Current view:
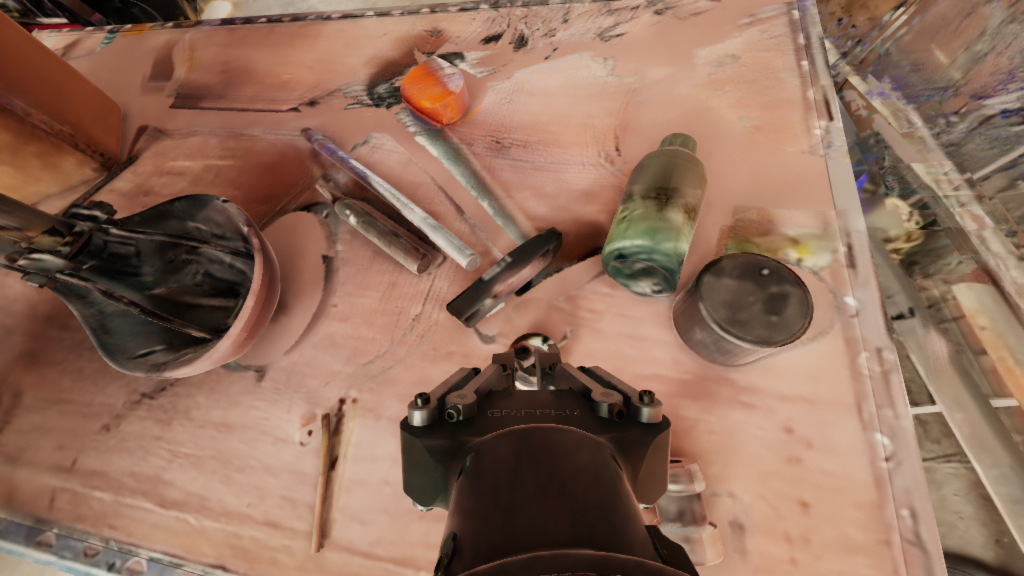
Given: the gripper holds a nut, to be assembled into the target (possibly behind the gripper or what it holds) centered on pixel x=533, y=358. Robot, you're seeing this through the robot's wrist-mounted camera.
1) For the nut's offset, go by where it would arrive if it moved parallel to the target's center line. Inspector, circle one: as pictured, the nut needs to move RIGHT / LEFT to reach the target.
Right
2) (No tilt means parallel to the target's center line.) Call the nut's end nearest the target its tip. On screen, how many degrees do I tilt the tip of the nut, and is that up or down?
15°, up
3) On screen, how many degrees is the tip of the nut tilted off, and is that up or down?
15°, down
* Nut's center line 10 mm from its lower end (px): [523, 350]
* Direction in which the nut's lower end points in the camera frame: [0.01, 0.63, 0.77]
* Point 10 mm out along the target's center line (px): [532, 354]
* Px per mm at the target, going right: 1.4
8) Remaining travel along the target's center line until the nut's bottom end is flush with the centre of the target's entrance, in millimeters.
Hard to tell from nearly end-on: about 0 to 17 mm. A look from the side would help.
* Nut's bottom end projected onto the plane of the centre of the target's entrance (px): [524, 359]
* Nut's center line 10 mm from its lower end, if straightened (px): [522, 354]
